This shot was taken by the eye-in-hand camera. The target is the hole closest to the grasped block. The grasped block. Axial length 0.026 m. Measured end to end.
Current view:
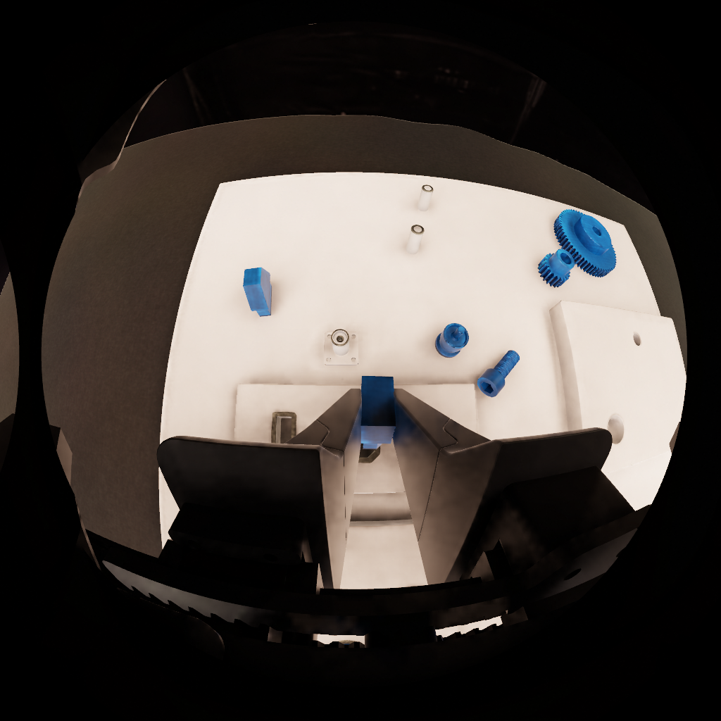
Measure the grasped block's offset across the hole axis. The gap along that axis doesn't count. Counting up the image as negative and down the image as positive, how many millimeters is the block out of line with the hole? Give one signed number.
-3.0 mm
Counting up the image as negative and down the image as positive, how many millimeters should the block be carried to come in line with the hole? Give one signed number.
+3.0 mm
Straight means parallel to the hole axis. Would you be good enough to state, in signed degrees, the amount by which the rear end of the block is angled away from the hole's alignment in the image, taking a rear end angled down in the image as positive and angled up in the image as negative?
-23°
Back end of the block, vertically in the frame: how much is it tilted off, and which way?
23°, up
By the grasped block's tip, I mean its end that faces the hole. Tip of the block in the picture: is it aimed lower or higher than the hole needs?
lower
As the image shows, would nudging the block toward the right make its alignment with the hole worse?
Yes
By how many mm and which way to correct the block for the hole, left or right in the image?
3.5 mm left
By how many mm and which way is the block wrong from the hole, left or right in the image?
3.5 mm right
